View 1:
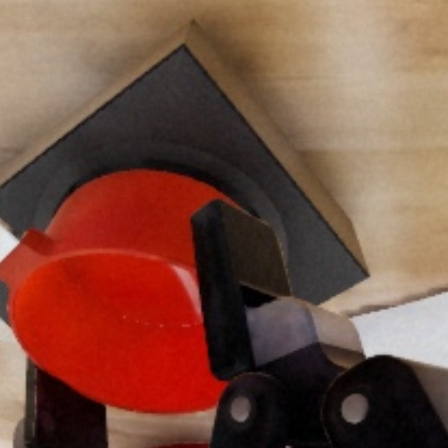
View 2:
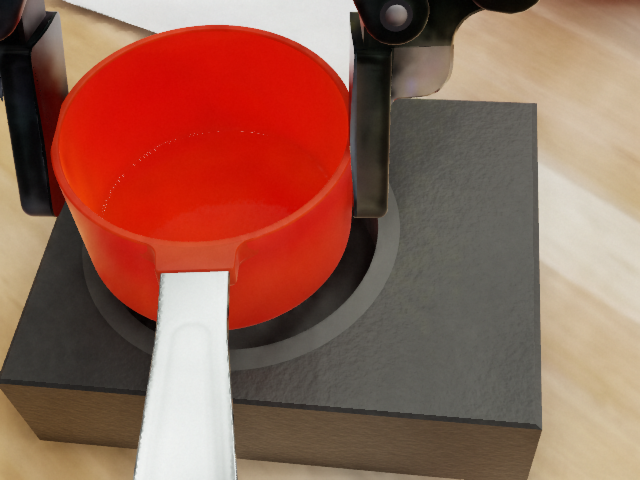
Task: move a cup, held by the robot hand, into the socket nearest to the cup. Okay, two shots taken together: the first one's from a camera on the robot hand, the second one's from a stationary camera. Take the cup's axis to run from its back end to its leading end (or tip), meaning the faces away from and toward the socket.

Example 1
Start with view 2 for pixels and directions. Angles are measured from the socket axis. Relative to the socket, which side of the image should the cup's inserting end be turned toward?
Right
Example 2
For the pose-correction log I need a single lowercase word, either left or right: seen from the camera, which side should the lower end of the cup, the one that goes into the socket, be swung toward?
right
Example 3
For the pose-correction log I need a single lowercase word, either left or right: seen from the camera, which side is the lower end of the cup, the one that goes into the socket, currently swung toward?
left
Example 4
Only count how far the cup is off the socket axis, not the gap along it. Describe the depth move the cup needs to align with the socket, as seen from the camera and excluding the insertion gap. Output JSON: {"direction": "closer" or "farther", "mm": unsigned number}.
{"direction": "farther", "mm": 1.3}
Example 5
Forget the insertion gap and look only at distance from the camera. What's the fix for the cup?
Move it away from the camera.
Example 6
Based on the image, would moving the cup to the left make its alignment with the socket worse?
Yes
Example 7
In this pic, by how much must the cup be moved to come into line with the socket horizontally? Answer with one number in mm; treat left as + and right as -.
-4.1 mm
